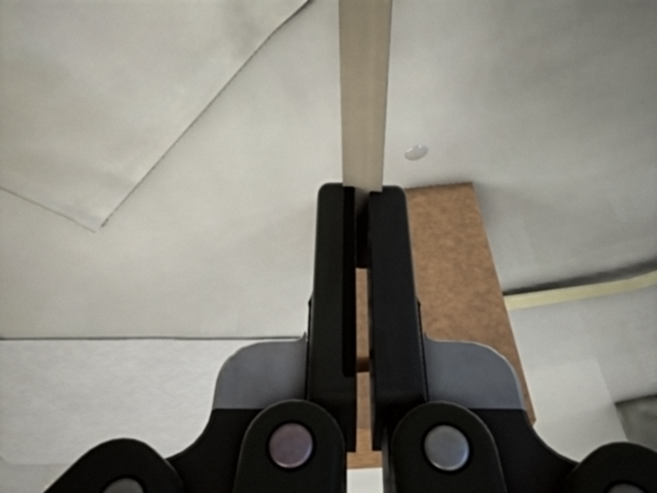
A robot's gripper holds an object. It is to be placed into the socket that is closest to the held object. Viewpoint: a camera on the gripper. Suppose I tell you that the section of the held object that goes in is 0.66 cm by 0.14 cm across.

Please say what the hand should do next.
Swing the object's rear end 5 degrees left and 3 degrees to the near side, pivoting on its leading end. Turn it 9 degrees counterclockwise, as seen from its rear end. Move the object 4.2 mm to the far side. Then push it straight in.
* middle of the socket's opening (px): (368, 362)
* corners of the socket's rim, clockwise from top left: (348, 354), (387, 351), (389, 370), (349, 373)
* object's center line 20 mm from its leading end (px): (362, 191)
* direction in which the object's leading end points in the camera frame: [0.03, 0.66, 0.75]
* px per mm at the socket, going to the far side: 3.3
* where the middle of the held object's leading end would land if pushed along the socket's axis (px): (374, 376)
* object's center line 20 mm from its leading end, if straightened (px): (353, 196)
